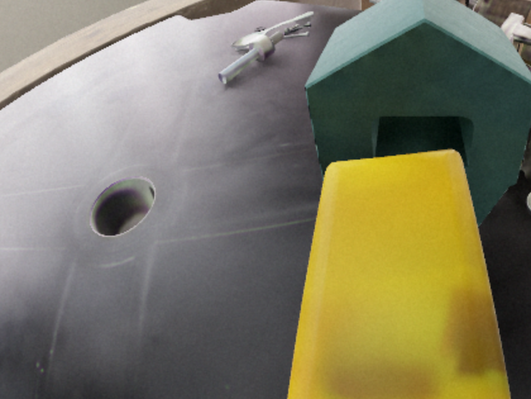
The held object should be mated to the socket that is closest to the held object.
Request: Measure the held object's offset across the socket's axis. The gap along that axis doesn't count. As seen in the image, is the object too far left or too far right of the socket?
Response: Too far left

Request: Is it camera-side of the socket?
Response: Yes.

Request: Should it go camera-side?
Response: No.

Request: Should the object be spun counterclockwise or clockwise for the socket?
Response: Clockwise

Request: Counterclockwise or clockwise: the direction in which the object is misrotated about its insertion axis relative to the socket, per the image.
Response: counterclockwise
